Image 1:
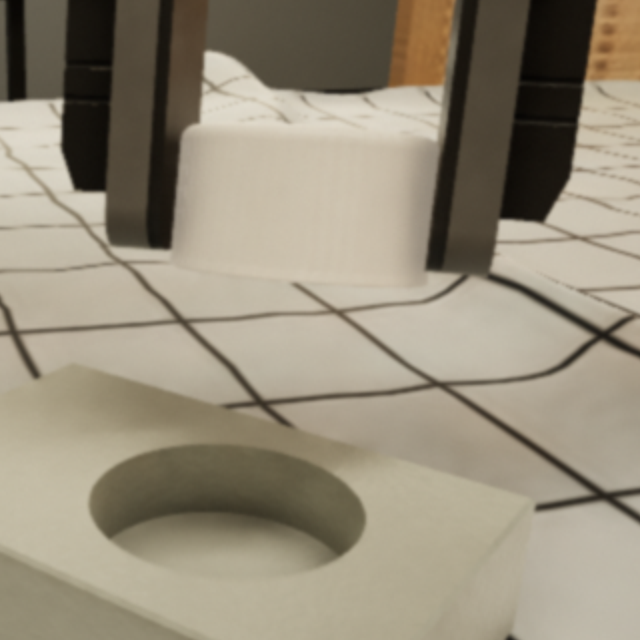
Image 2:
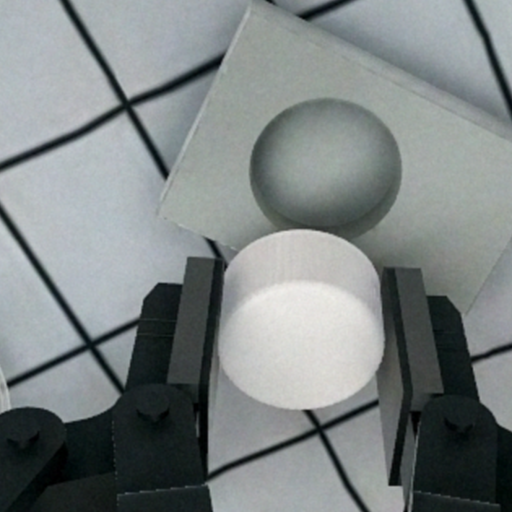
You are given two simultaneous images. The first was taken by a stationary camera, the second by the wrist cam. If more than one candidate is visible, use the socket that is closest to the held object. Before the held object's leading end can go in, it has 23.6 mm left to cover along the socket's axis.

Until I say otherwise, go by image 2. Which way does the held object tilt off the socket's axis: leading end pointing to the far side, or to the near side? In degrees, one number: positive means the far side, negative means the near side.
-12

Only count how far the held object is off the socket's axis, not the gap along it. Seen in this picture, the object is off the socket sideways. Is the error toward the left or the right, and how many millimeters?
Toward the left, 7.2 mm

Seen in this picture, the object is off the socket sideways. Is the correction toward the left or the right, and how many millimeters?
Toward the right, 7.2 mm

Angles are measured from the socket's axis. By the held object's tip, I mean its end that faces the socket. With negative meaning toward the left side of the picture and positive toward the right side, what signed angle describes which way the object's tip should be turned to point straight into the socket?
-2°

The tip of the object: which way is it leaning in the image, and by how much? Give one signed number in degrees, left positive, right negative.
-2°

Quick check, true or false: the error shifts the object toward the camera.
False

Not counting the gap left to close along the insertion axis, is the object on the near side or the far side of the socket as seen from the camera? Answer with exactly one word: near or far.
far
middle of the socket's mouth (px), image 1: (225, 503)
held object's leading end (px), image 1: (295, 273)
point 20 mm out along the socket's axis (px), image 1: (234, 344)
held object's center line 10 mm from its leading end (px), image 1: (303, 192)
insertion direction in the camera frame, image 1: [-0.01, 0.93, 0.37]
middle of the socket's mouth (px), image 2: (326, 173)
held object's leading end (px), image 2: (301, 295)
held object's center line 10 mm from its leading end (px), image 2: (301, 327)
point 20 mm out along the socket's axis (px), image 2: (330, 206)
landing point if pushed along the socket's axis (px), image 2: (298, 249)
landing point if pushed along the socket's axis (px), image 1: (282, 445)

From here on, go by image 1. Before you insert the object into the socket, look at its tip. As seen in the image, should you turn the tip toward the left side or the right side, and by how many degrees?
The right side, 2 degrees

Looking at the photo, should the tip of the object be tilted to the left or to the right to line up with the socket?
To the right.

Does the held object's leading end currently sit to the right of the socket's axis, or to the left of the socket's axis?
right

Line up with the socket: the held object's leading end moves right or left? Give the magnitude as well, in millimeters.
6.5 mm left
